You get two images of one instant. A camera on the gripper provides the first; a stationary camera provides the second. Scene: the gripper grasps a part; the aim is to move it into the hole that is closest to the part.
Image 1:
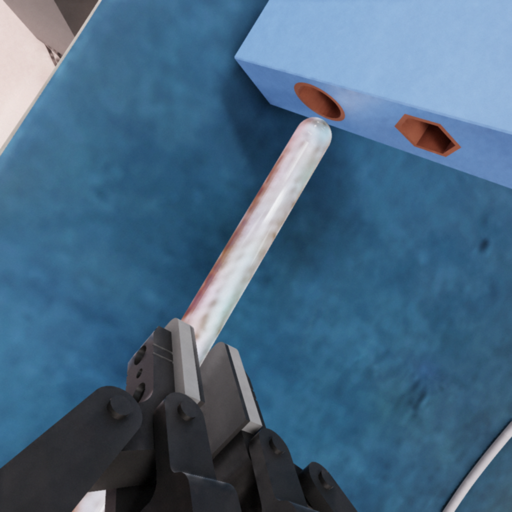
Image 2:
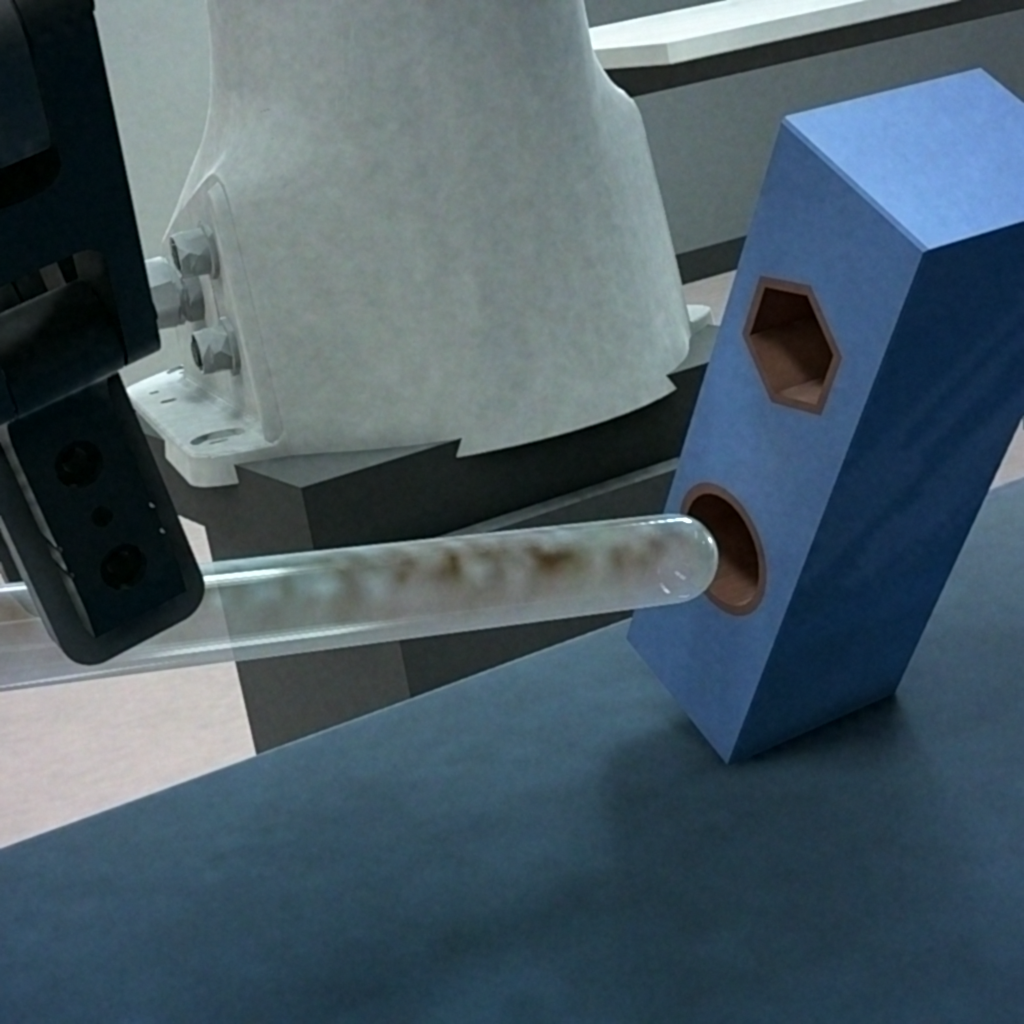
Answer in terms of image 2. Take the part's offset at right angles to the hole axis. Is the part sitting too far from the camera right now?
No
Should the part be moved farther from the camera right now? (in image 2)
Yes
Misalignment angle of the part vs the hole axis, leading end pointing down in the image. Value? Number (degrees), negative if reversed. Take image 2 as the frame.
11
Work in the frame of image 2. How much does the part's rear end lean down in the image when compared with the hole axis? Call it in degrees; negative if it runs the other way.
-11
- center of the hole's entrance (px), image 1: [319, 102]
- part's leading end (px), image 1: [321, 121]
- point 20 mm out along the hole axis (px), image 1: [293, 143]
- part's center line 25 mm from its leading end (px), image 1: [292, 171]
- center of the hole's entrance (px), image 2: [721, 549]
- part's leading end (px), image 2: [709, 554]
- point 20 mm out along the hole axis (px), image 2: [629, 583]
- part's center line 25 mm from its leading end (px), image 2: [585, 568]
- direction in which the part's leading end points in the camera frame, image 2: [0.87, -0.09, 0.48]
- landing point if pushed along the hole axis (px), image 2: [737, 543]
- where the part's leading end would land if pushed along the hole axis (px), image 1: [329, 109]
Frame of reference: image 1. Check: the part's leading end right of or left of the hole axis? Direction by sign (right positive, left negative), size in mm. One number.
5
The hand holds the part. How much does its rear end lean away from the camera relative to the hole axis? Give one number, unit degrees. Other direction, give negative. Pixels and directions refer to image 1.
-11
